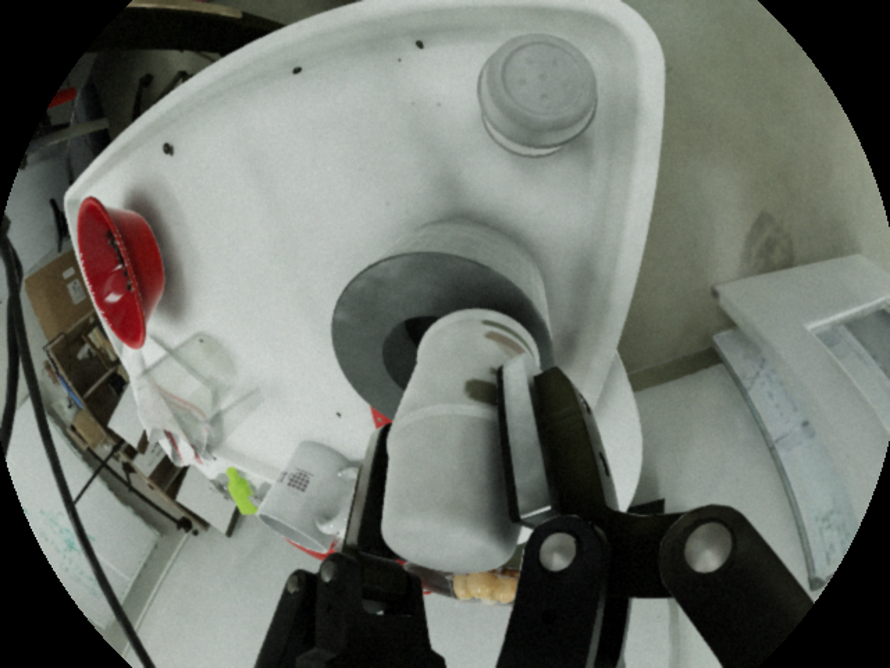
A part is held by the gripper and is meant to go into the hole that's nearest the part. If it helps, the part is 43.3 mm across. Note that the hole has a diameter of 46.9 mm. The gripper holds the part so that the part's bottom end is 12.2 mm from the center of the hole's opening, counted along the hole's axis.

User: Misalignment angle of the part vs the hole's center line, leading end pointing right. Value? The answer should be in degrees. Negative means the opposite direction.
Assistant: -1

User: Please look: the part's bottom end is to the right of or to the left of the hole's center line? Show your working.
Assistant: Leading end at (478, 363), hole at (434, 365)
Gap along the axis ≈ 12.2 mm
Pushed straight in, it lands at (481, 344)
Its miss has a component of 39.2 px right
Scale that way ≈ 2.49 px/mm
Offset = 39.2 / 2.49 = 15.7 mm
Final answer: Right

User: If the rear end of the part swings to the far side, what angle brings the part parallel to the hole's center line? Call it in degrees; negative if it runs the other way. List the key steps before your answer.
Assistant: If it were straight, the part would be seen about 39° from end-on
It's seen about 34° from end-on
Its rear end leans 39 - 34 = 5° to the near side, so its leading end points to the far side
Final answer: 5

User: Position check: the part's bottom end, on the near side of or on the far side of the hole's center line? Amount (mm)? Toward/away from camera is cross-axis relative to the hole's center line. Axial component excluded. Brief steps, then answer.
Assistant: Leading end at (478, 363), hole at (434, 365)
Gap along the axis ≈ 12.2 mm
Pushed straight in, it lands at (481, 344)
Its miss has a component of 33.2 px to the near side
Scale that way ≈ 1.96 px/mm
Offset = 33.2 / 1.96 = 16.9 mm
Final answer: Near side, 16.9 mm

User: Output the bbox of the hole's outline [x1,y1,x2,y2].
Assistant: [382, 316, 490, 404]

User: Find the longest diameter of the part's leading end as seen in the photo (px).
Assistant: 121 px

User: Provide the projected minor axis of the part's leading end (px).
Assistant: 101 px

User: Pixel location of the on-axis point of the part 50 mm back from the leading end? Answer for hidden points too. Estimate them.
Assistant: (459, 481)

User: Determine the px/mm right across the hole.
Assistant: 2.4

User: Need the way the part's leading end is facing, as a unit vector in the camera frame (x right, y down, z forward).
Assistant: [0.17, -0.47, 0.86]

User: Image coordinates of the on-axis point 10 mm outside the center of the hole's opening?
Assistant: (429, 380)

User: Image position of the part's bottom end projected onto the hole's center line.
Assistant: (427, 384)
